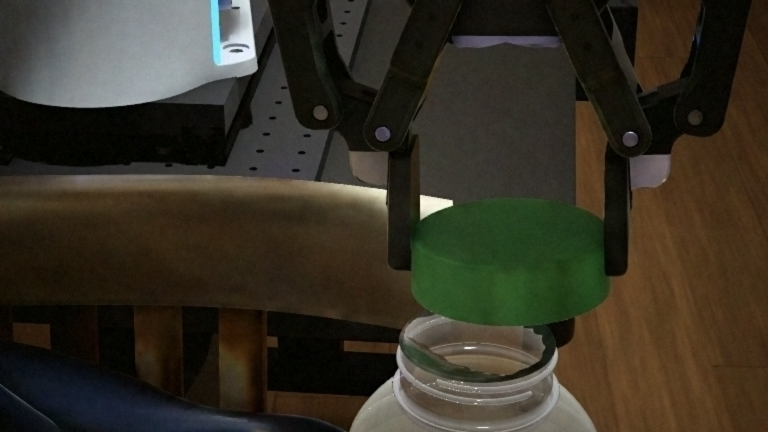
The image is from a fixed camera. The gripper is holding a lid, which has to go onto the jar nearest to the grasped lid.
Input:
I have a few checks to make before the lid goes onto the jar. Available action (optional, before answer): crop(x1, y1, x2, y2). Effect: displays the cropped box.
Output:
crop(360, 62, 730, 432)
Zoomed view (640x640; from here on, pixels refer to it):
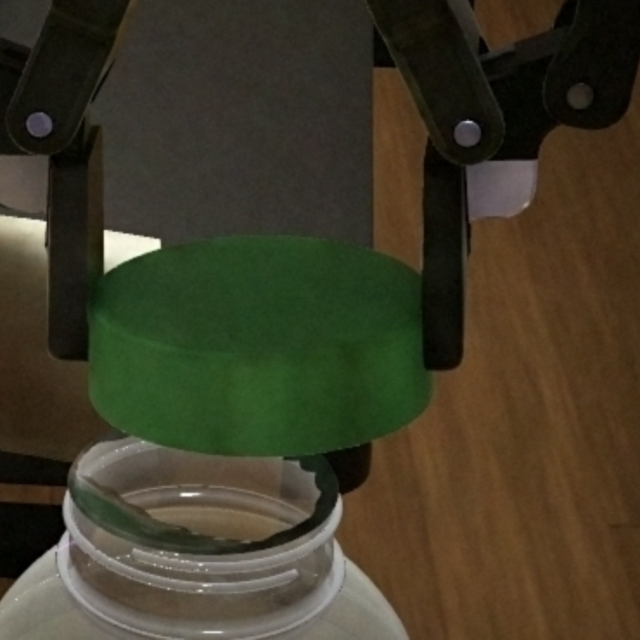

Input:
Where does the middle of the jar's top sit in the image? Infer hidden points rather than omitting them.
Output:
(202, 479)

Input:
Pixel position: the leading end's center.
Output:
(260, 388)

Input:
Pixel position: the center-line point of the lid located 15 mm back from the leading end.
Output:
(259, 308)

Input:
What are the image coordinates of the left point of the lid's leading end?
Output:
(89, 389)

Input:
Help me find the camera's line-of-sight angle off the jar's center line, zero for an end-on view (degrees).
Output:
59.0°

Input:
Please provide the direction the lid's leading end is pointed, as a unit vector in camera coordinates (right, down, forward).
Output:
[0.04, 0.94, 0.34]

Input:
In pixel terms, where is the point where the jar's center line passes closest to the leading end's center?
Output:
(205, 387)

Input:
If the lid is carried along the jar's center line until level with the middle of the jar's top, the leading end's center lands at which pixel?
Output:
(256, 480)

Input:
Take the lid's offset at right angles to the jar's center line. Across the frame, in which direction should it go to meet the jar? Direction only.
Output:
left

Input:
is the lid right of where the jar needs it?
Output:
yes

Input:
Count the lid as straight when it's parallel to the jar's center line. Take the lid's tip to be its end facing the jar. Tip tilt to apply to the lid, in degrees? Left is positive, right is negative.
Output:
+2.9°

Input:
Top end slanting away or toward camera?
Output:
away

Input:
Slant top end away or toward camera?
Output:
toward
